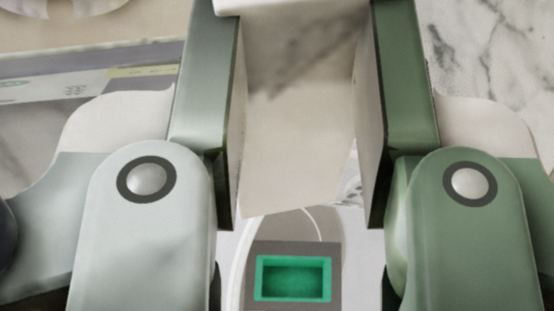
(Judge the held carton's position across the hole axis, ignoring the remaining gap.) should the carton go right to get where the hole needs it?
yes
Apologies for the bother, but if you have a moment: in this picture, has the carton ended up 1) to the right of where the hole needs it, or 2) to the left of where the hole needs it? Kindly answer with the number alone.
2
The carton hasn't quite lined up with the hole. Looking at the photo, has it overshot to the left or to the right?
It has overshot to the left.
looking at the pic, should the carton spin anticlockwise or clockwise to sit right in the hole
clockwise
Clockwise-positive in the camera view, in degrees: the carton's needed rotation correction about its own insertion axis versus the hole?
14°
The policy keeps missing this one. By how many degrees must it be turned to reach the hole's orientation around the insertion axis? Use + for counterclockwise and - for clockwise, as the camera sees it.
-14°
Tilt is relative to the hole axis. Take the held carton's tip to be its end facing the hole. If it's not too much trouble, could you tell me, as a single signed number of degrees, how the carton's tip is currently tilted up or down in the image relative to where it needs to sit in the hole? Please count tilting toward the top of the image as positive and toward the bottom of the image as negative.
+2°
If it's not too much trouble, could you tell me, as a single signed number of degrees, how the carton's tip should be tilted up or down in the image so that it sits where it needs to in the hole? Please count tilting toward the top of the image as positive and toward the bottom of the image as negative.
-2°
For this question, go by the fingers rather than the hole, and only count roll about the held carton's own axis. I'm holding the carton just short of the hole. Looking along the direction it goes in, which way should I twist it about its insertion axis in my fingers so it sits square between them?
Clockwise
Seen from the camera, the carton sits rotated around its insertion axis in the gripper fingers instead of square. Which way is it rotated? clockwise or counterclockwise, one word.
counterclockwise
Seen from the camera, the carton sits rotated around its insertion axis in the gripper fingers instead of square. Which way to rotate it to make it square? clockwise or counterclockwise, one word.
clockwise
